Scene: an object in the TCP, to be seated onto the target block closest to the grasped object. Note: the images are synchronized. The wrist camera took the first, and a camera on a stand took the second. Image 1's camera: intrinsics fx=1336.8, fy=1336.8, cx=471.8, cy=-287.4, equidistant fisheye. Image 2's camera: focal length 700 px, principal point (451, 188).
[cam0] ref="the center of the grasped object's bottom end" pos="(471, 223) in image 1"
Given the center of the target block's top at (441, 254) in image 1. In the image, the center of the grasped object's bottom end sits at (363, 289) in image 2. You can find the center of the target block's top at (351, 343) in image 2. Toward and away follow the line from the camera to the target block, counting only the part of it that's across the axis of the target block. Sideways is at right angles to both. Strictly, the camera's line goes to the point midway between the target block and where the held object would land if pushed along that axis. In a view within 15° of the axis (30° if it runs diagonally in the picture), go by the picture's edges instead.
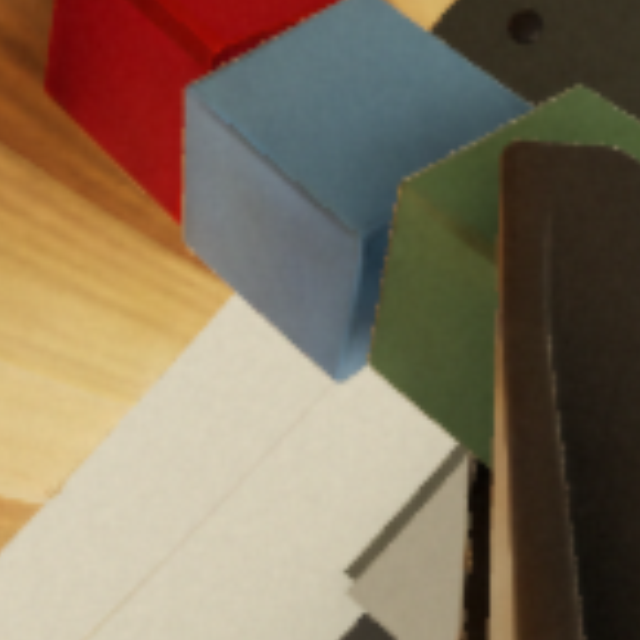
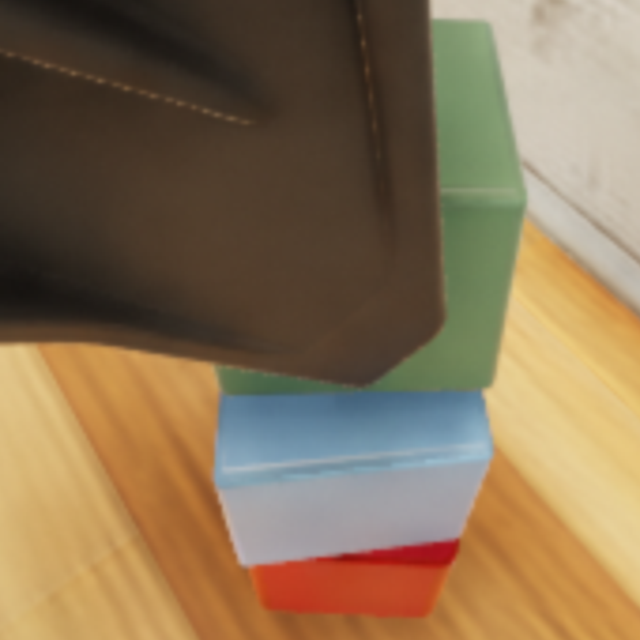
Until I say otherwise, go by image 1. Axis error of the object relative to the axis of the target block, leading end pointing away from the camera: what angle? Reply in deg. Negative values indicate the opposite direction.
6
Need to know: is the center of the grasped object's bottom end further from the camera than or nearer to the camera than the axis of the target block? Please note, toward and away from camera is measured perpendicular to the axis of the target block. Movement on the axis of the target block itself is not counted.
Nearer
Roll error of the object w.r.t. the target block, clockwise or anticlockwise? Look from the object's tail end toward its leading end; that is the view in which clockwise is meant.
Clockwise
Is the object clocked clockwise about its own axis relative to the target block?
Yes
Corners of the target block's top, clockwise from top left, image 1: (364, 241), (545, 109), (501, 264), (338, 391)
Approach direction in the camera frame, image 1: [-0.74, -0.42, 0.53]
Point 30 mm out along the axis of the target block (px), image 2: (359, 160)
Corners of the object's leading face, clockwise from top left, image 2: (257, 206), (473, 206), (495, 394), (217, 401)
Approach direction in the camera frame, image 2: [-0.12, 0.68, 0.72]
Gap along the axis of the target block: 0.0019 m
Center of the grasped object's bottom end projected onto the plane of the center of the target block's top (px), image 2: (362, 298)
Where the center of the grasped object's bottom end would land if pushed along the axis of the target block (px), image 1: (458, 214)
